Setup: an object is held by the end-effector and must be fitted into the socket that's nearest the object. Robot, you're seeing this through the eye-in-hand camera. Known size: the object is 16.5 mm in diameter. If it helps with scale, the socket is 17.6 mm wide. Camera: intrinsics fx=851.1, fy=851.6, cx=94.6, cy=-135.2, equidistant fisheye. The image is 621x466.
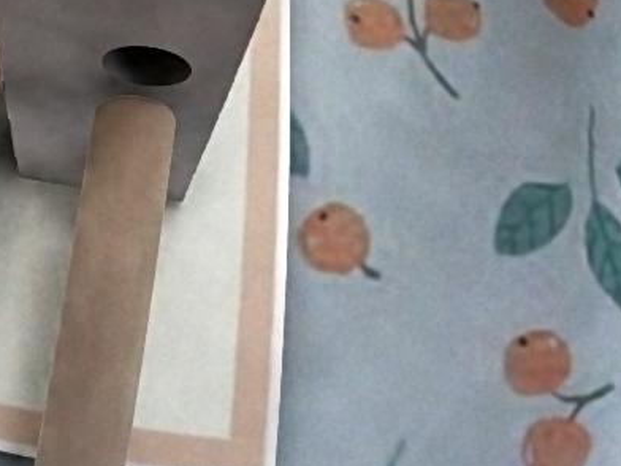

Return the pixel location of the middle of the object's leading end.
(137, 99)
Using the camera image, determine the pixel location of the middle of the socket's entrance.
(146, 67)
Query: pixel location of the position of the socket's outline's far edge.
(143, 85)
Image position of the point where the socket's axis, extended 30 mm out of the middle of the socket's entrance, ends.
(125, 213)
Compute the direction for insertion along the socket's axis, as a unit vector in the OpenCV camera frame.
[0.15, -0.77, 0.62]
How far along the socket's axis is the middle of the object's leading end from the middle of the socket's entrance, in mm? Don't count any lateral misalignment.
2.6 mm
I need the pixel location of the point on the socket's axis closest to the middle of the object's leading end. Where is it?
(144, 78)
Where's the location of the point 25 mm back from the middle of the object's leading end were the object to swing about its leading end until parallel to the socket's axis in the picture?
(120, 215)
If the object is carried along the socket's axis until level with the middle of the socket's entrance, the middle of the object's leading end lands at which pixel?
(139, 87)
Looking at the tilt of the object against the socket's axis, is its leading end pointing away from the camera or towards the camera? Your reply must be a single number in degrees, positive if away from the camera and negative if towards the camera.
-7
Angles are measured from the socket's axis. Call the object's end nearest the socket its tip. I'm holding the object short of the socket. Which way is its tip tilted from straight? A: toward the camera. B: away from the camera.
A
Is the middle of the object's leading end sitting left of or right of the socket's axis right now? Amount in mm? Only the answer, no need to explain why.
Left, 0.9 mm
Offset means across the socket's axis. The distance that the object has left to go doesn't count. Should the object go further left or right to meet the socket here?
right
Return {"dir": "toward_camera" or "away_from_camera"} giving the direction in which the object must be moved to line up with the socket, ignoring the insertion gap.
{"dir": "toward_camera"}
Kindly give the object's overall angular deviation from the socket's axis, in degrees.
7°
